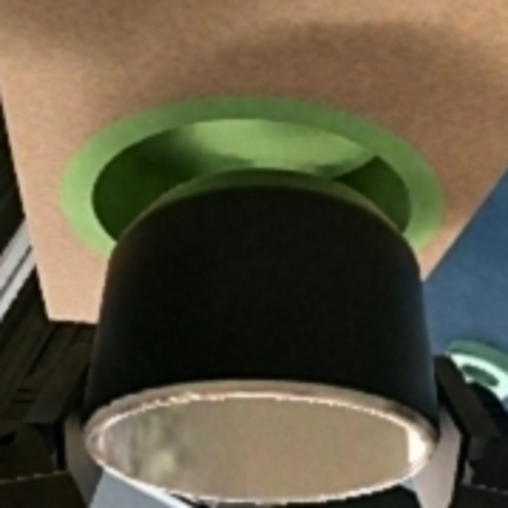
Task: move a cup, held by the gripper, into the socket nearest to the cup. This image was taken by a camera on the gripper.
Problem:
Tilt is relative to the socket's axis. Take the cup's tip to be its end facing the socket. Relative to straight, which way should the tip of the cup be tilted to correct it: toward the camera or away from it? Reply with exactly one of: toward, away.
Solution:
toward
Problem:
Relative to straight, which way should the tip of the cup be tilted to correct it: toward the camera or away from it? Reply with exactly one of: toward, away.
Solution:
toward
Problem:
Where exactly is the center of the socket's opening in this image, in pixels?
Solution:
(251,215)
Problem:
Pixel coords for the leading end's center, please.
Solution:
(264,244)
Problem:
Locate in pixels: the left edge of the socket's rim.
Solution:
(93,211)
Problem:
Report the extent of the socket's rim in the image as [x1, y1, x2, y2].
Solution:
[91, 120, 411, 283]
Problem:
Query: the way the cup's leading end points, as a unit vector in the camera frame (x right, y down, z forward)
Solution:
[0.03, -0.90, 0.43]
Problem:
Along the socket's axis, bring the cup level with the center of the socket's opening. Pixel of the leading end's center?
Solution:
(265,214)
